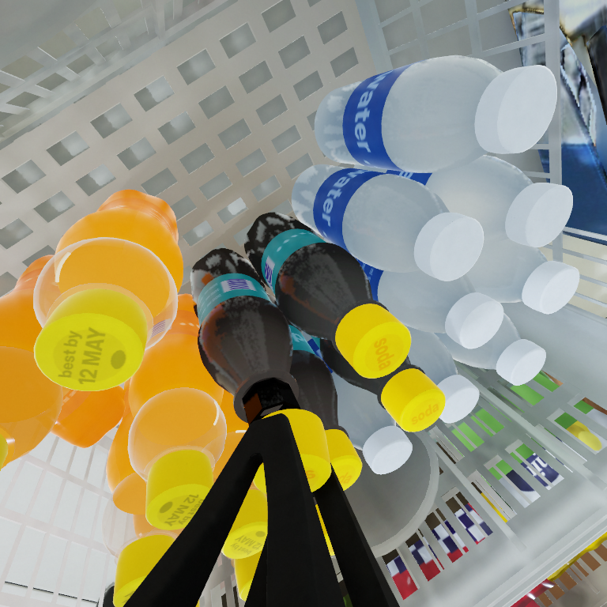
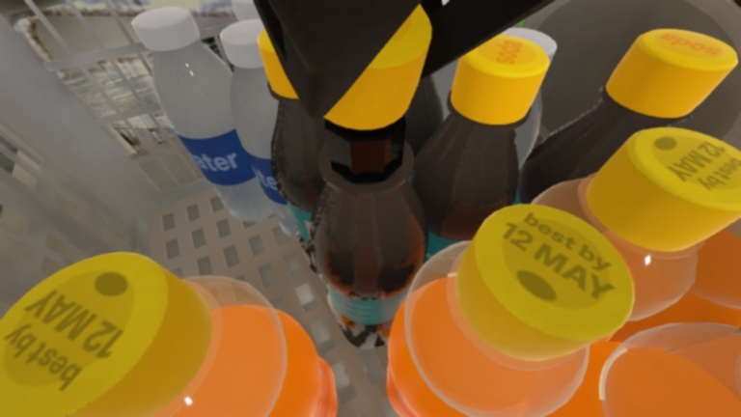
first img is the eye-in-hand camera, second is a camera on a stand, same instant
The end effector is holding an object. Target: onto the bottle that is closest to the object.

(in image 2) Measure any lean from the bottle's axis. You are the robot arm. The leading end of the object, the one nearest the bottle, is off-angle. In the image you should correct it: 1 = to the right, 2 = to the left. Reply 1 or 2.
1
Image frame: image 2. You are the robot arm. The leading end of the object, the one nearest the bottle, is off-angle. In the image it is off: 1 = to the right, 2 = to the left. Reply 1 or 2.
2
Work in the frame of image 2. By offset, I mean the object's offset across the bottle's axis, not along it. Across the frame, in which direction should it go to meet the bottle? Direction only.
right
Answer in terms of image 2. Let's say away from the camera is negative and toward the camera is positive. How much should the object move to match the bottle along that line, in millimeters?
+3.2 mm
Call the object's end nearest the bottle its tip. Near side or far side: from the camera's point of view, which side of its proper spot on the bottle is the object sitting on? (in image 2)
Far side
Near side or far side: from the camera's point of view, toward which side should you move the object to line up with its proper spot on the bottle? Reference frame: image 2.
Near side
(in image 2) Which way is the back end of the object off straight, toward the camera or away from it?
Toward the camera, by 13°.
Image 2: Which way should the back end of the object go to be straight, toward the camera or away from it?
Away from the camera, by 13°.
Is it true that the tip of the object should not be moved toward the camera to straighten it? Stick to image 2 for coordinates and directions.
No
